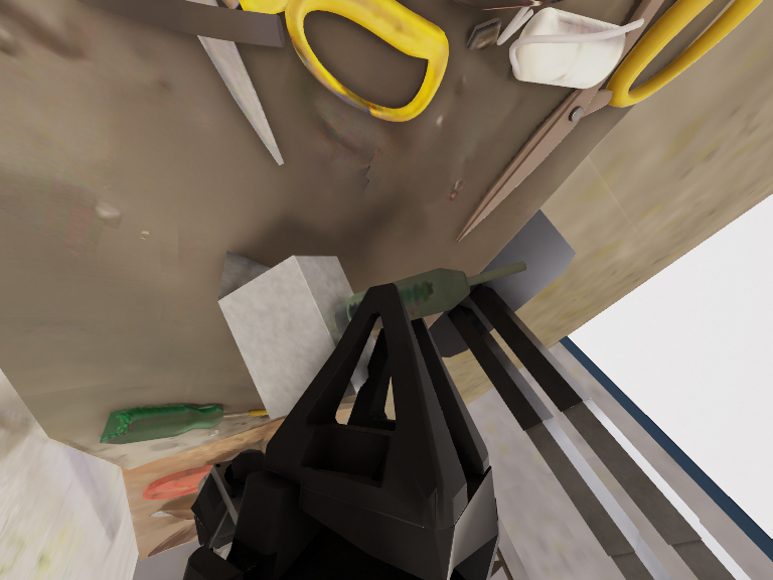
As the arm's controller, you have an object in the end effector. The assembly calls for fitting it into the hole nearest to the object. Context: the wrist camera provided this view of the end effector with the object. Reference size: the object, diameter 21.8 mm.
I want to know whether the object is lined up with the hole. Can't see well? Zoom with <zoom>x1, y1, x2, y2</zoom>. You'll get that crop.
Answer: <zoom>310, 200, 510, 400</zoom>
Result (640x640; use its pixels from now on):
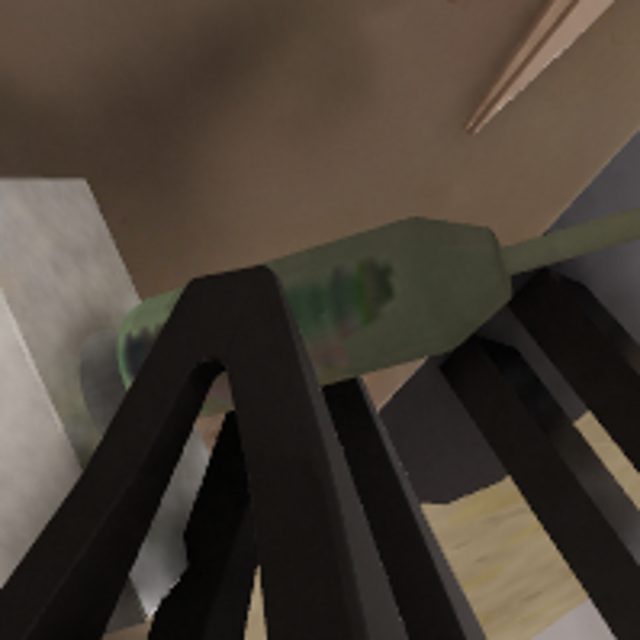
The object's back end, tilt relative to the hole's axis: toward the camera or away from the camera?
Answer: Toward
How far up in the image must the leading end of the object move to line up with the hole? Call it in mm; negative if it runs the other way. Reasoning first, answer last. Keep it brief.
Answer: Leading end at (152, 364), hole at (125, 395)
Gap along the axis ≈ 5.3 mm
Pushed straight in, it lands at (127, 375)
Its miss has a component of 17.4 px up in the image
Scale that way ≈ 5.86 px/mm
Offset = 17.4 / 5.86 = 3.0 mm
=> -3.0
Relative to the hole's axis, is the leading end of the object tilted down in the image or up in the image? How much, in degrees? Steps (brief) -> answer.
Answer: Leading end at (152, 364)
50 mm back along its center line: (435, 281)
If it were straight, that would be at (425, 243)
The difference has a component of 38.6 px down in the image
At about 6.88 px/mm, that's 38.6 / 6.88 = 5.6 mm
Its back end leans asin(5.6 / 50) = 6° that way, so its leading end points up in the image
=> 6° up
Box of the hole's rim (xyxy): [78, 330, 165, 464]
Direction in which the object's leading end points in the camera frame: [-0.87, 0.28, 0.41]
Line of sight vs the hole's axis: 59°
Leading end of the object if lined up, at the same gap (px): (150, 384)
